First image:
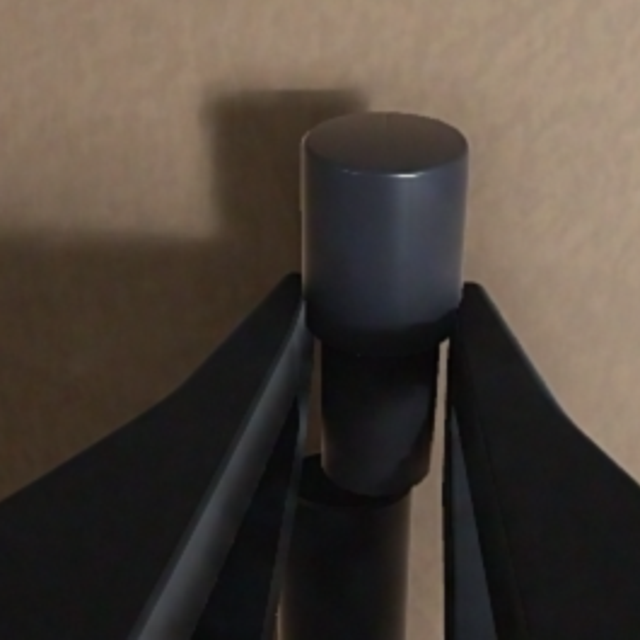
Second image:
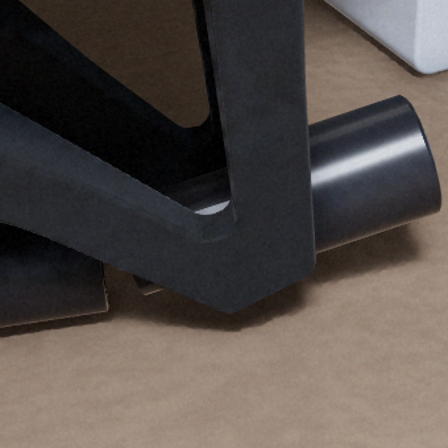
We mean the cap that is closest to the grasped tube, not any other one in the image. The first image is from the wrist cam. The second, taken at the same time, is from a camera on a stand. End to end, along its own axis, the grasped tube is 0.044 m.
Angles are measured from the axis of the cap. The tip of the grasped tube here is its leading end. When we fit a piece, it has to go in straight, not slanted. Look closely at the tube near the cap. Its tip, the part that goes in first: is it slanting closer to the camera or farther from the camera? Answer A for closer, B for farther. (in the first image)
B

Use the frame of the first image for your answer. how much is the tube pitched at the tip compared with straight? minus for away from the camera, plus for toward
-14°

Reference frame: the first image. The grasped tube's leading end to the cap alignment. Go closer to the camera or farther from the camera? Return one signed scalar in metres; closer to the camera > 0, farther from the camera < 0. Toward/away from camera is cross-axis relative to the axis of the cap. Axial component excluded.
-0.0029

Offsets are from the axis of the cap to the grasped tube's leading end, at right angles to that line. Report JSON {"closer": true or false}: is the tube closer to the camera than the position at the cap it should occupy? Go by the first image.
{"closer": true}

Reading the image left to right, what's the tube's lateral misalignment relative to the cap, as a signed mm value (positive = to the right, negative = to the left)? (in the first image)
+4.0 mm

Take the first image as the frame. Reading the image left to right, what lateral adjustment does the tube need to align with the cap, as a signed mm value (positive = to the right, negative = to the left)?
-4.0 mm
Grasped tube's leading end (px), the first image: (376, 459)
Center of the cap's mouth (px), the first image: (344, 477)
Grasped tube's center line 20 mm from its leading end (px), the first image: (380, 329)
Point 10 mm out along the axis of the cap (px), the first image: (344, 409)
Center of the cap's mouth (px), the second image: (100, 251)
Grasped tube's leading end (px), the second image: (130, 249)
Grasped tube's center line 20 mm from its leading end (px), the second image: (263, 205)
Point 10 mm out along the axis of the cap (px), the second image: (168, 241)
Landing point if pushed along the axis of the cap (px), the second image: (100, 254)
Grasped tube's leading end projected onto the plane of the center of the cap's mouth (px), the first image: (375, 489)
